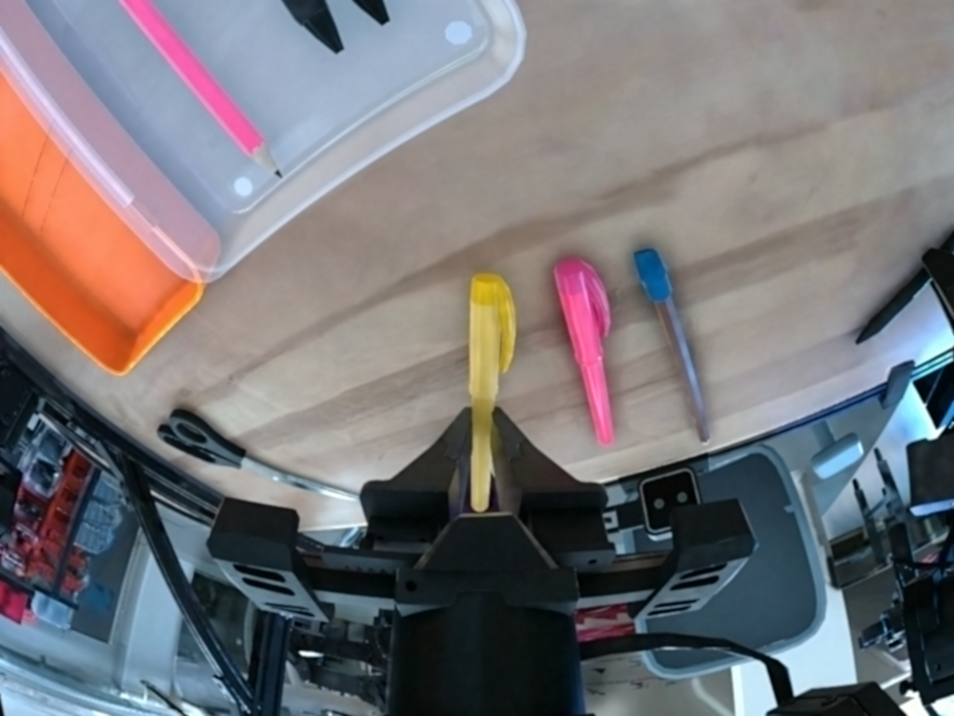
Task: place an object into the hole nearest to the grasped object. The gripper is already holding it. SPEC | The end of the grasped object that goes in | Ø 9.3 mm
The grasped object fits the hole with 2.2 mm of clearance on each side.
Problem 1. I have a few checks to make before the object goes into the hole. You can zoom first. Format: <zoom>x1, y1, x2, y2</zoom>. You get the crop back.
<zoom>410, 450, 510, 550</zoom>
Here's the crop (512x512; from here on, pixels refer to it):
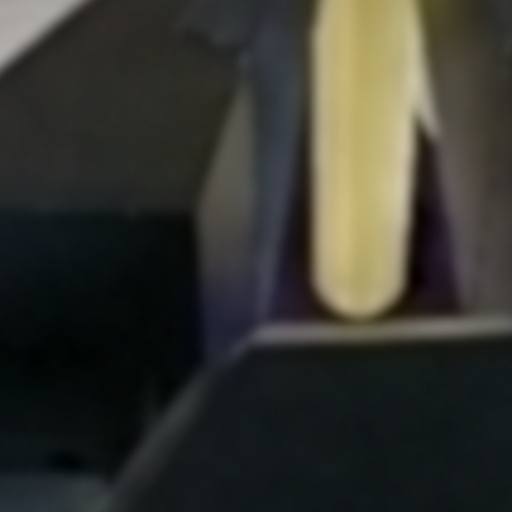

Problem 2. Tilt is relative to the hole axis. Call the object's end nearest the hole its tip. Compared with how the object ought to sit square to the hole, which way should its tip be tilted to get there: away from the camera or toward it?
Away from the camera

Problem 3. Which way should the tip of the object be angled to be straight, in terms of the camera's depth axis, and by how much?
Away from the camera, 15°

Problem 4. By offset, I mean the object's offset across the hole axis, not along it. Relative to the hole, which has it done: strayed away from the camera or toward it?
toward

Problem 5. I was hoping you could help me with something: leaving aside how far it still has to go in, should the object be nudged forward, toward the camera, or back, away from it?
back

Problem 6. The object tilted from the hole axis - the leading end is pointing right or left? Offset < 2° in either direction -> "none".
right

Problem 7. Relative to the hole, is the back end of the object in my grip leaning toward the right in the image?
No
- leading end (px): [359, 287]
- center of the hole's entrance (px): [383, 243]
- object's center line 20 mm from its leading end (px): [362, 172]
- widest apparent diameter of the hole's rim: 124 px
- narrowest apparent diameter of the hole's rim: 111 px
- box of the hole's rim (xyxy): [321, 188, 444, 299]
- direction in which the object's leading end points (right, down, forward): [-0.02, 0.84, 0.54]
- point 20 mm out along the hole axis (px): [392, 169]
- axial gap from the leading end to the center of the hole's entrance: 1 mm
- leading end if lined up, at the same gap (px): [384, 238]
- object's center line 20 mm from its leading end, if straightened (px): [366, 215]
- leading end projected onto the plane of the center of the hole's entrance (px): [358, 291]
